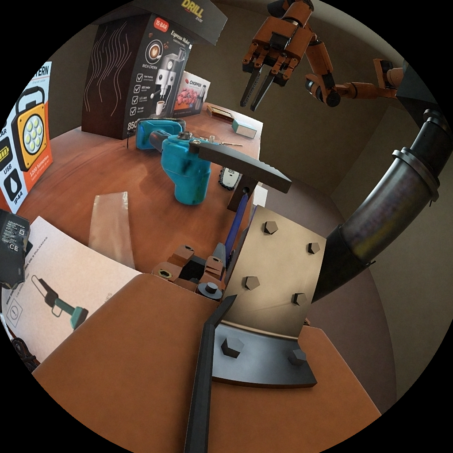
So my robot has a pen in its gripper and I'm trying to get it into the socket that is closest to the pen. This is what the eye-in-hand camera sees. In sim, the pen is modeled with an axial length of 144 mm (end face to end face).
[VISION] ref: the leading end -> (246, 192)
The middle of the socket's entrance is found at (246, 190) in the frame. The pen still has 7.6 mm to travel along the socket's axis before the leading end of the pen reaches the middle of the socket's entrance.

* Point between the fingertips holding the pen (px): (225, 256)
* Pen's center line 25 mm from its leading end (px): (243, 204)
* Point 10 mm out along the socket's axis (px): (245, 193)
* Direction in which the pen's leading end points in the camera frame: [0.27, -0.78, 0.57]
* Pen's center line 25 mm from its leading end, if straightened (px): (245, 202)
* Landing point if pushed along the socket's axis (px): (247, 190)
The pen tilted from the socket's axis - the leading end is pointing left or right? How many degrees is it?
4 deg right
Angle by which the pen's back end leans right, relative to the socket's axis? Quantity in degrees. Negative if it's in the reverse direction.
-4
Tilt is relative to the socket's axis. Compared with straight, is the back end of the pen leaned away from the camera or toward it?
Away from the camera
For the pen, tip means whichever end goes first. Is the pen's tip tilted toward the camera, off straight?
Yes.
